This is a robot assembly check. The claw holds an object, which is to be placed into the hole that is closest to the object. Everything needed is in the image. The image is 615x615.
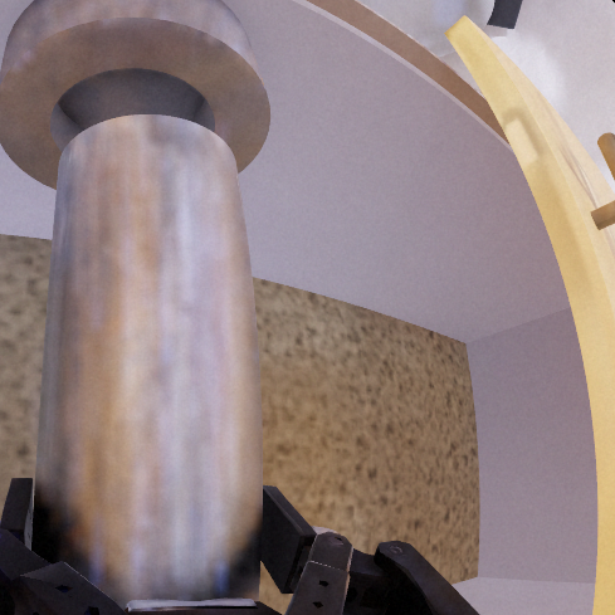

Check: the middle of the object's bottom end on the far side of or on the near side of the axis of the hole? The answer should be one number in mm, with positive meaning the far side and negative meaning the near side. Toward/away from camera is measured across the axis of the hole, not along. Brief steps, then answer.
Leading end at (147, 170), hole at (132, 129)
Gap along the axis ≈ 33.8 mm
Pushed straight in, it lands at (143, 114)
Its miss has a component of 14.2 px to the near side
Scale that way ≈ 1.52 px/mm
Offset = 14.2 / 1.52 = 9.3 mm
=> -9.3
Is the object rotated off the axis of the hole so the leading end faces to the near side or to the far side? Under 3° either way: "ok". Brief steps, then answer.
If it were straight, the object would be seen about 50° from end-on
It's seen about 54° from end-on
Its back end leans 54 - 50 = 4° to the far side, so its leading end points to the near side
=> near side
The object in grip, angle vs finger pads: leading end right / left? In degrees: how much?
left, 1°
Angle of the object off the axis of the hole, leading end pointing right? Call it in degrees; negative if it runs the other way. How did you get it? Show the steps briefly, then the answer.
Leading end at (147, 170)
50 mm back along its center line: (150, 281)
If it were straight, that would be at (152, 277)
The difference has a component of 2.0 px left
At about 2.79 px/mm, that's 2.0 / 2.79 = 0.7 mm
Its back end leans asin(0.7 / 50) = 1° that way, so its leading end points right
=> 1
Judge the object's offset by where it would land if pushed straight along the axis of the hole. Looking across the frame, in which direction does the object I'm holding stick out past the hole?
To the right.
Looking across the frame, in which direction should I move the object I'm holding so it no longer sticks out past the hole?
To the left.
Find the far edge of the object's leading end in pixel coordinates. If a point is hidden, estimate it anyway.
(148, 214)
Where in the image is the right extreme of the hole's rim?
(214, 129)
